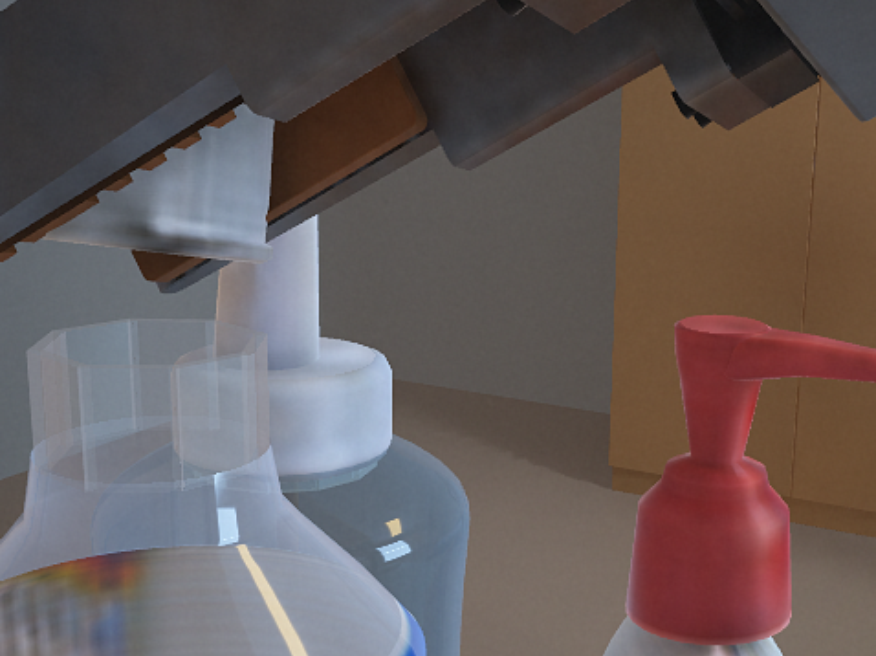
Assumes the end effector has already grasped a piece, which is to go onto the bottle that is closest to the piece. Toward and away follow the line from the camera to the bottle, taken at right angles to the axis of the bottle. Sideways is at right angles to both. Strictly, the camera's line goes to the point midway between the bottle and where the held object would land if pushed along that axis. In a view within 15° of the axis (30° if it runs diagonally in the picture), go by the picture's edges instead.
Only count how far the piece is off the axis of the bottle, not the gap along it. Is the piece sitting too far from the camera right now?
No

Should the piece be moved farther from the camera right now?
Yes

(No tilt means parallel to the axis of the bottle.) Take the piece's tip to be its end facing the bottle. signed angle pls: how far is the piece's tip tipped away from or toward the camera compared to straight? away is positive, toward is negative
-9°

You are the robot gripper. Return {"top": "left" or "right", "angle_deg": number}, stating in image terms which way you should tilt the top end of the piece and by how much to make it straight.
{"top": "left", "angle_deg": 8}

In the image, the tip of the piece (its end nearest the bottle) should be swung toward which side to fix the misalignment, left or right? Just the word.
right

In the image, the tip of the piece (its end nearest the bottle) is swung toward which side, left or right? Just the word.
left

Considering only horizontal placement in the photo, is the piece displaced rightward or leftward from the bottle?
It's displaced leftward.

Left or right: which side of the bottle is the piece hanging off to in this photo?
left
